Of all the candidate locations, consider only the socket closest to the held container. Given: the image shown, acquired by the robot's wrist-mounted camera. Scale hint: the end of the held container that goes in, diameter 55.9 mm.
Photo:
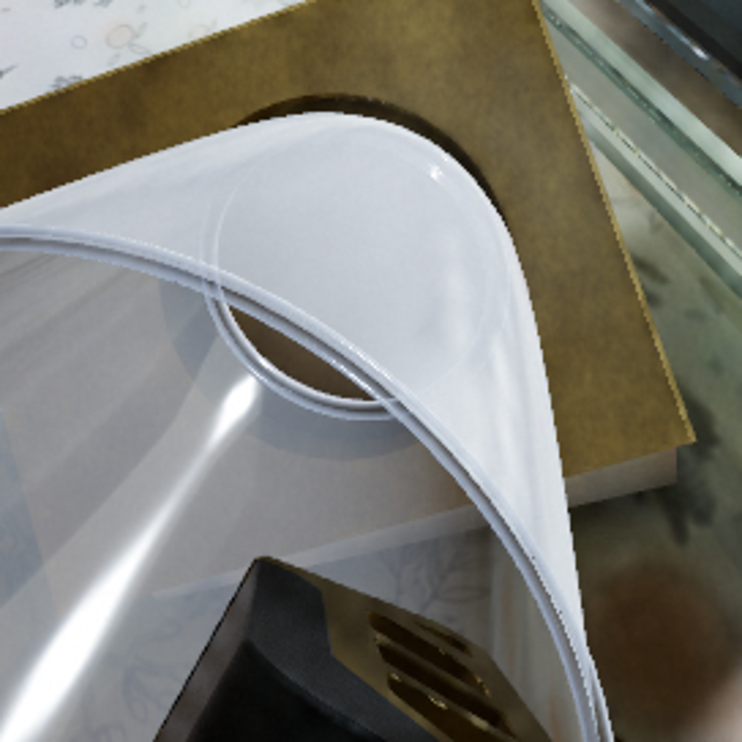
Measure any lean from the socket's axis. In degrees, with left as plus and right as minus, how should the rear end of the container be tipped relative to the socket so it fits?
-5°
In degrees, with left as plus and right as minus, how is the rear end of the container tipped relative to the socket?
+5°
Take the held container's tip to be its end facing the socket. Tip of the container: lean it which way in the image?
Left
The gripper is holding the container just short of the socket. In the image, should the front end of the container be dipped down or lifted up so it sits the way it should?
down
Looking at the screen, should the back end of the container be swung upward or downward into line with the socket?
upward
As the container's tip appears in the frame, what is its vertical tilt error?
Tip tilted up
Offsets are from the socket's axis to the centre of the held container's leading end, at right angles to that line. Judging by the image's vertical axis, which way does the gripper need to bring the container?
Down
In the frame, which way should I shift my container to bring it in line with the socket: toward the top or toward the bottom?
bottom
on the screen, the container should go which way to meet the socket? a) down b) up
a
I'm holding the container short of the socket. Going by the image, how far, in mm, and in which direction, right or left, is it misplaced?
4 mm, right
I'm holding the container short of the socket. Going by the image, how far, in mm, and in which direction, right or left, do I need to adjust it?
4 mm, left
